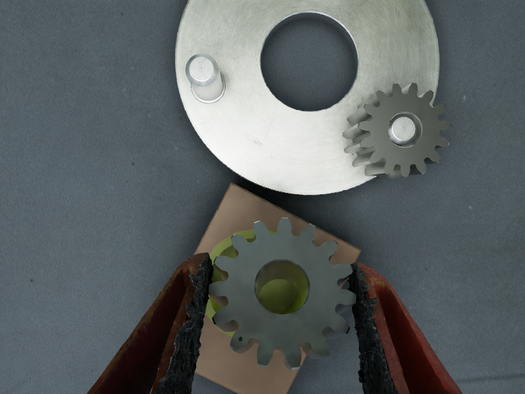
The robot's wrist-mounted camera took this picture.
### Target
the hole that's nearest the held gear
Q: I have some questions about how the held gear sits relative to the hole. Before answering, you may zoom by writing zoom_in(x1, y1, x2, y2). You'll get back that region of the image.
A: zoom_in(140, 164, 370, 394)
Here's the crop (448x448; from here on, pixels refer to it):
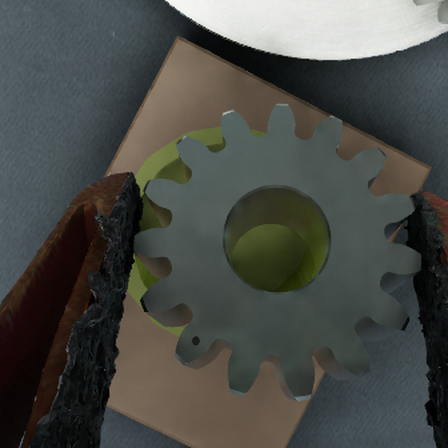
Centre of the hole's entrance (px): (227, 237)
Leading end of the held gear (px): (271, 266)
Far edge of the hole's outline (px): (245, 329)
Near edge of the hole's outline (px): (209, 143)
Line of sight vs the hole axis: 16 degrees
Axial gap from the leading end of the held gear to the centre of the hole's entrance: 40.9 mm
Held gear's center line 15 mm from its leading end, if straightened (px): (281, 297)
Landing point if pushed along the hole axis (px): (255, 210)
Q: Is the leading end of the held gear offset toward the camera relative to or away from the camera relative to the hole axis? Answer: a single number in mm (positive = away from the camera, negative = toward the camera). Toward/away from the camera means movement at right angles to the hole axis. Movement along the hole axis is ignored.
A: -4.9
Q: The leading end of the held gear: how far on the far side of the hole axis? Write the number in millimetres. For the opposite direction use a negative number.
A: -4.9
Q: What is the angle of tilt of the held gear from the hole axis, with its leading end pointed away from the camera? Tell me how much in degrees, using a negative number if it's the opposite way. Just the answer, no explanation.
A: +28
